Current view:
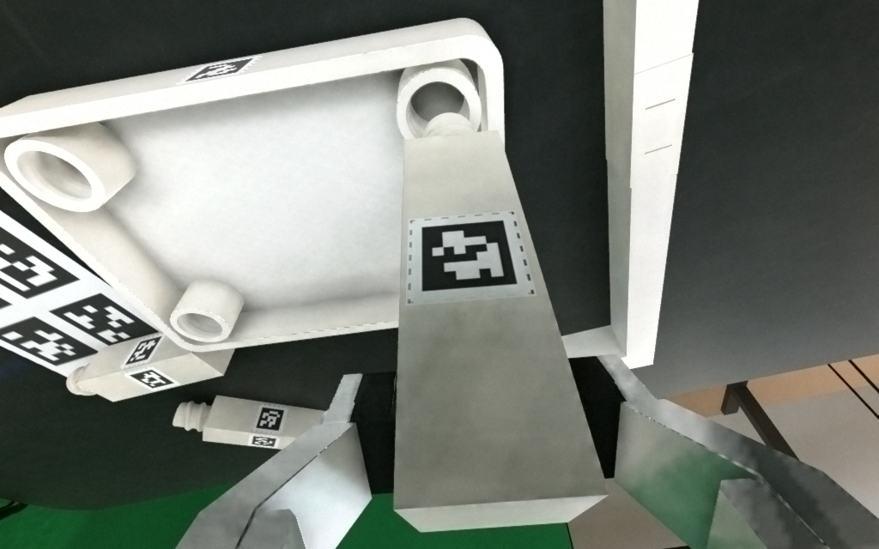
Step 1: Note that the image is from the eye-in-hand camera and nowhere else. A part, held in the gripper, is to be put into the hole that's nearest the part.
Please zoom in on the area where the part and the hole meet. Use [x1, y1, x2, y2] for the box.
[320, 70, 560, 310]
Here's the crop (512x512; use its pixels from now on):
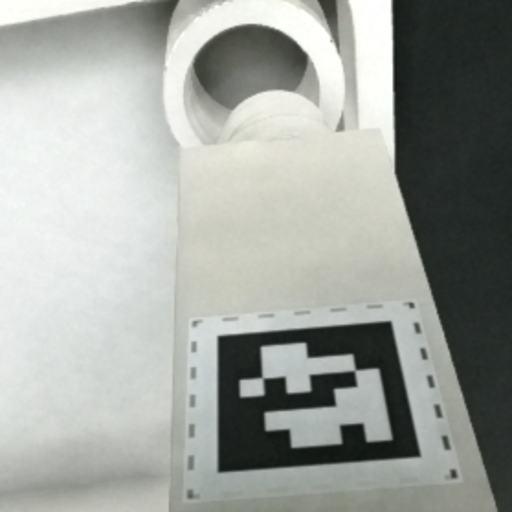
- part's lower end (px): [274, 141]
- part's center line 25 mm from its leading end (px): [284, 220]
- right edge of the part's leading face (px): [329, 133]
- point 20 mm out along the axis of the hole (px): [257, 144]
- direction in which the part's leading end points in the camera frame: [-0.05, -0.76, 0.65]
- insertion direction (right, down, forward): [-0.05, -0.69, 0.72]
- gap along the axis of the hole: 2.5 mm
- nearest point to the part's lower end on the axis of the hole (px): [252, 103]
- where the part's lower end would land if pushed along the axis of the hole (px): [273, 136]
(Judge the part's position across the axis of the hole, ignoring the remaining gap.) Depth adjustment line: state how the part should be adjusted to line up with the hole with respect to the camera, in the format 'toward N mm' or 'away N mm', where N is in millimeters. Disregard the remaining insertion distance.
toward 7.5 mm
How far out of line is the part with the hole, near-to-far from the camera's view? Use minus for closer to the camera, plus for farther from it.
+7.5 mm
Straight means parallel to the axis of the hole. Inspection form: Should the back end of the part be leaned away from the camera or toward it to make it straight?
The back end should be leaned 6° toward the camera.
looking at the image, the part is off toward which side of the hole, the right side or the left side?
the right side
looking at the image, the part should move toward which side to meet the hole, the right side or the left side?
the left side
